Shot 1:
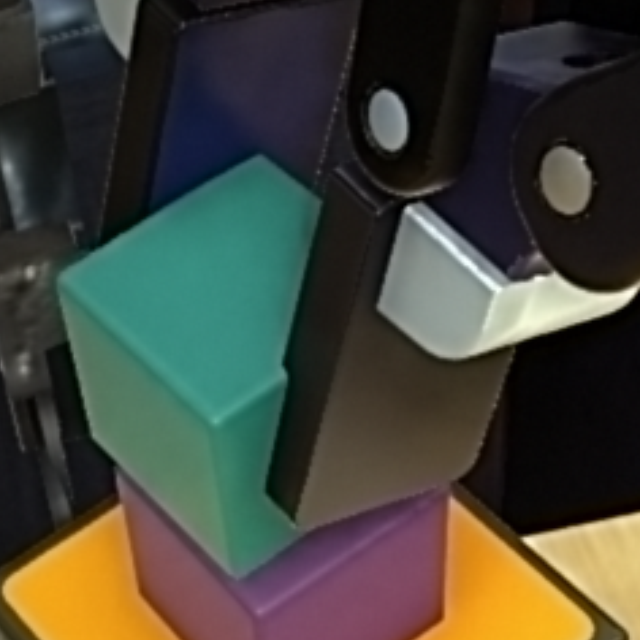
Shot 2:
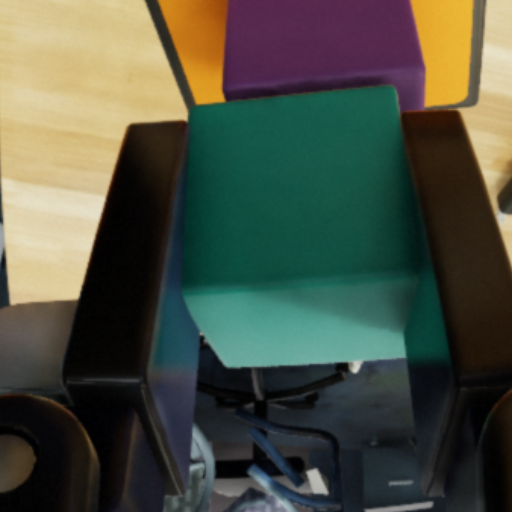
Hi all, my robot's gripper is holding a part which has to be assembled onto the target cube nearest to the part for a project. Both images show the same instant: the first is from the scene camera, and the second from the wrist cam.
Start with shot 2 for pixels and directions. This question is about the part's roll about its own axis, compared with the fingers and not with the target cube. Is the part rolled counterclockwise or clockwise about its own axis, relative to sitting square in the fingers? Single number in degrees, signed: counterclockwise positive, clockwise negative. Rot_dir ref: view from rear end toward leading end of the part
+5.8

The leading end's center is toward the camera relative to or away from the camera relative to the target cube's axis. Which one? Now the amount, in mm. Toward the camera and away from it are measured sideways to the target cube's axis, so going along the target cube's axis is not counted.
away, 0.1 mm

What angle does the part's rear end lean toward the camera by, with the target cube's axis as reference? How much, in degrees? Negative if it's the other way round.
-1.2

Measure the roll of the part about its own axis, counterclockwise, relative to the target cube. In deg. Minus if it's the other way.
+1.2

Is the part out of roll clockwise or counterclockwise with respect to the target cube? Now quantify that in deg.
counterclockwise, 1.2 degrees

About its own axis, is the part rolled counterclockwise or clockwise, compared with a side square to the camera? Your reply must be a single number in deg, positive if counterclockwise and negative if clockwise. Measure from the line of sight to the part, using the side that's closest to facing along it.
+6.5
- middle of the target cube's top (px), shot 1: (278, 473)
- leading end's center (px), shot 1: (256, 443)
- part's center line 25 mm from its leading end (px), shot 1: (235, 278)
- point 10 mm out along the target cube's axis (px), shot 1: (274, 411)
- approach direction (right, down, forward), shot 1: [0.15, 0.62, 0.77]
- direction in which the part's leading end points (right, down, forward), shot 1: [0.17, 0.61, 0.77]
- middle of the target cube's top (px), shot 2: (331, 143)
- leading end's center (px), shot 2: (303, 152)
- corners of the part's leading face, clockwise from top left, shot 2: (187, 102), (395, 80), (399, 194), (230, 209)
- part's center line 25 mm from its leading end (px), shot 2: (307, 329)
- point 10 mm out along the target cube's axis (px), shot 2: (335, 206)
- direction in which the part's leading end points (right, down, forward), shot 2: [0.03, -0.79, 0.61]
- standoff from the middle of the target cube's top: 1.3 mm
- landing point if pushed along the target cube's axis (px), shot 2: (303, 145)
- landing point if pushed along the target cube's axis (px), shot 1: (257, 450)
